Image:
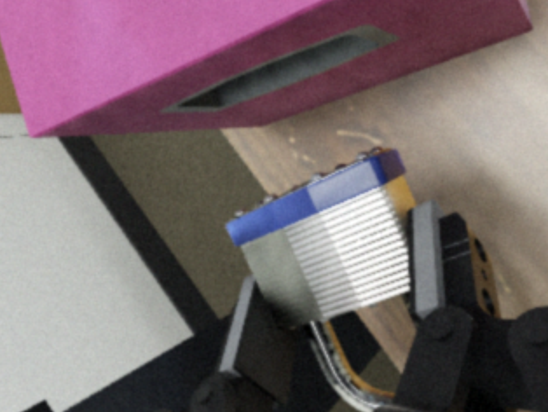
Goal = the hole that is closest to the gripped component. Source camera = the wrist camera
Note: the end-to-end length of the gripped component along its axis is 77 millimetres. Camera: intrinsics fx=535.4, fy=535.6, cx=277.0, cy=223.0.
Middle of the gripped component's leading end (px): [304, 179]
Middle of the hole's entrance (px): [275, 76]
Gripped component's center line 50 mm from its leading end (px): [373, 335]
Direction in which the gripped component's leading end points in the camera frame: [-0.41, -0.91, -0.02]
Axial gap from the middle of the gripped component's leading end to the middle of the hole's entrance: 29.9 mm
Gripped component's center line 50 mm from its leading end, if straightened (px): [348, 342]
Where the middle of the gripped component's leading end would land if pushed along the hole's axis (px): [277, 79]

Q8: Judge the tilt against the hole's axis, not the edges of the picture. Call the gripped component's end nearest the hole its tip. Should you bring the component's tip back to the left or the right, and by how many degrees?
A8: The right, 9°

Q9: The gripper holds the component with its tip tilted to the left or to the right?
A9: The tip is tilted to the left.

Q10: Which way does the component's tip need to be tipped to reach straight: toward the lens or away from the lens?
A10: Toward the lens, by 2°.

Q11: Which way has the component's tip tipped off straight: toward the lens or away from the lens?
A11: Away from the lens, by 2°.

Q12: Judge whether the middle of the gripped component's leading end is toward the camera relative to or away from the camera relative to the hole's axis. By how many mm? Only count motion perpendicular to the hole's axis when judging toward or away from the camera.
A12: Hard to tell from this view: probably between 0.0 mm and 11.0 mm away. I'd look again from closer, or from another side.
